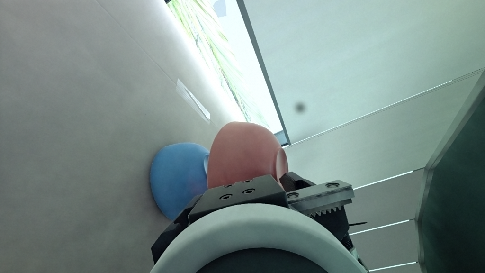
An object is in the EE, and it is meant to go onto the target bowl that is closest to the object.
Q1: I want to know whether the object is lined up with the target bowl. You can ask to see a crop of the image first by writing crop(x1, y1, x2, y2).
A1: crop(150, 80, 320, 250)
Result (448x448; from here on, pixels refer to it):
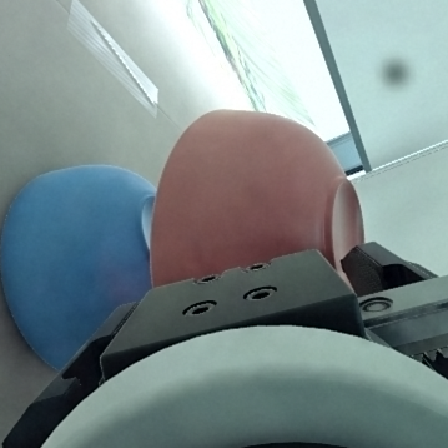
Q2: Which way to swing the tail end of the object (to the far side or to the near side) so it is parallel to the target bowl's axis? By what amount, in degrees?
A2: far side, 16°
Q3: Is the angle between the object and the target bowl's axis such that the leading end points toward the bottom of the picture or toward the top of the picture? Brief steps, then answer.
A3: Leading end at [239, 236]
50 mm back along its center line: [332, 236]
If it were straight, that would be at [329, 201]
The difference has a component of 32.0 px toward the bottom of the picture
At about 2.16 px/mm, that's 32.0 / 2.16 = 14.8 mm
Its tail end leans asin(14.8 / 50) = 17° that way, so its leading end points toward the top of the picture
Answer: up
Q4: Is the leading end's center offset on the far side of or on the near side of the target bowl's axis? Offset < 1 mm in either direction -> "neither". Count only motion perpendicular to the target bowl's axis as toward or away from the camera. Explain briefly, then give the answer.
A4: Leading end at [239, 236], target bowl at [166, 234]
Gap along the axis ≈ 53.2 mm
Pushed straight on, it lands at [153, 269]
Its miss has a component of 23.0 px to the near side
Scale that way ≈ 0.86 px/mm
Offset = 23.0 / 0.86 = 26.7 mm
Answer: near side
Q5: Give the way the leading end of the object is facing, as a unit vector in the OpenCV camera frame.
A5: [-0.86, 0.11, 0.50]
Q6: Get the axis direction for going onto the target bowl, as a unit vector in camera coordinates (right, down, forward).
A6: [-0.89, 0.39, 0.22]
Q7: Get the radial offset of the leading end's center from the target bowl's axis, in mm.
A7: 31.2 mm
